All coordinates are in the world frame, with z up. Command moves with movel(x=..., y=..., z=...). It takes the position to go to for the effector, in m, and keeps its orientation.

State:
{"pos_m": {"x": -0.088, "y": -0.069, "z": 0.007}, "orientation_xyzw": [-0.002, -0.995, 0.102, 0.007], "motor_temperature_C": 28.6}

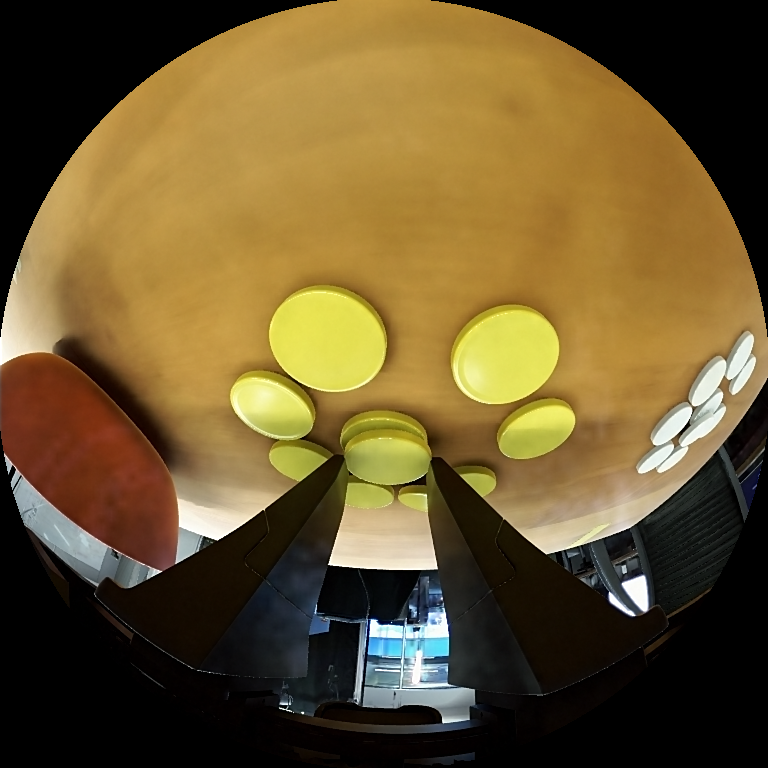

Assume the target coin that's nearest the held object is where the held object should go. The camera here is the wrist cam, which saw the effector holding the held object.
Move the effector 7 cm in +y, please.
movel(x=-0.088, y=0.001, z=0.007)

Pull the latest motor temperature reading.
28.6 C
